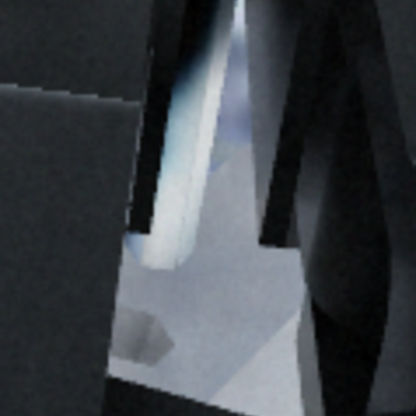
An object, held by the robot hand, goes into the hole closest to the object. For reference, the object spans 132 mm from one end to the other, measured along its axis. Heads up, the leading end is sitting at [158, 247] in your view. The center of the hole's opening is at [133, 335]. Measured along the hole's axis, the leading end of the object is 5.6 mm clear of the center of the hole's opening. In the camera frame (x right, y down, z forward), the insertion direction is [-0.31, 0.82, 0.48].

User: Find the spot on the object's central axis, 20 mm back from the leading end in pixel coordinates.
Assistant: [188, 65]

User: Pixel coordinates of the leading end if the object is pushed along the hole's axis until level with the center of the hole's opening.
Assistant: [140, 295]

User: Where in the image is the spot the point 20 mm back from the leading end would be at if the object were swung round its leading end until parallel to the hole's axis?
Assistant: [227, 64]

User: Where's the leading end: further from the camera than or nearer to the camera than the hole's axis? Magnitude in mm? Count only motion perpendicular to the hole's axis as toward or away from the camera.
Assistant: further, 5 mm

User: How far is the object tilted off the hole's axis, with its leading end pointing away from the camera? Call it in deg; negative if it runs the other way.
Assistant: 5
